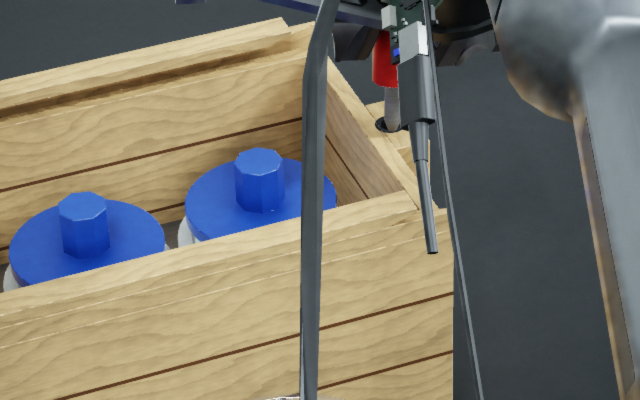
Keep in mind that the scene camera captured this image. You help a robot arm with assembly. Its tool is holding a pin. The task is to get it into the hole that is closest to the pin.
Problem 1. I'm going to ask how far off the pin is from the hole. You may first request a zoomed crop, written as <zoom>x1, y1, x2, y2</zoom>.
<zoom>340, 50, 460, 170</zoom>
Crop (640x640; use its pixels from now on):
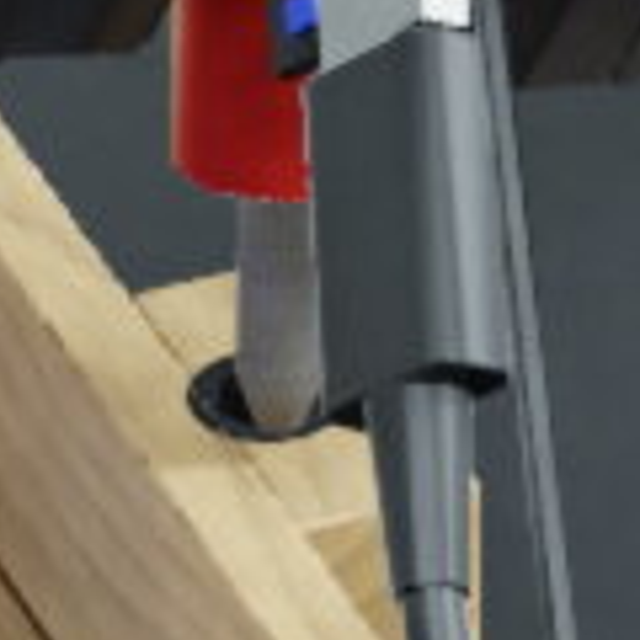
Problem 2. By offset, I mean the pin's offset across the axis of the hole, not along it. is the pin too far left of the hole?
no
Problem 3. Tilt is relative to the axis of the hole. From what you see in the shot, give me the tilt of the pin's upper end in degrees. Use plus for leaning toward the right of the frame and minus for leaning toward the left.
2°
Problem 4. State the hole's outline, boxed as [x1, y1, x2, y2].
[213, 365, 322, 426]
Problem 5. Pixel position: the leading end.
x=279, y=428
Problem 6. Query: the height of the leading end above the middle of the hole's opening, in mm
2 mm
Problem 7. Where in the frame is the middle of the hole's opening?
x=268, y=395
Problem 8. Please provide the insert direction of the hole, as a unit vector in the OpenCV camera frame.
[0.03, 0.80, 0.59]
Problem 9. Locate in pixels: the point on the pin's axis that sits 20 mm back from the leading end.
x=286, y=139
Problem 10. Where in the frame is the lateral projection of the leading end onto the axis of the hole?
x=267, y=372
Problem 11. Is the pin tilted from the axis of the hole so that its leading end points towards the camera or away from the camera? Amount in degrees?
towards, 15°
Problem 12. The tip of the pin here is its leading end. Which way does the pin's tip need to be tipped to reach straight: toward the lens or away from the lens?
Away from the lens, by 15°.
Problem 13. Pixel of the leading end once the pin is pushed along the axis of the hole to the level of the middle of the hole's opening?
x=279, y=452
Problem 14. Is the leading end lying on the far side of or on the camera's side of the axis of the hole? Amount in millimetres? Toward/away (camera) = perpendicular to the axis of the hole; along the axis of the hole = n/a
camera's side, 7 mm
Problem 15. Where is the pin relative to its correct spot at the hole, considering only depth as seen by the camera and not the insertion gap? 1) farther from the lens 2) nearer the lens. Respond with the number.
2
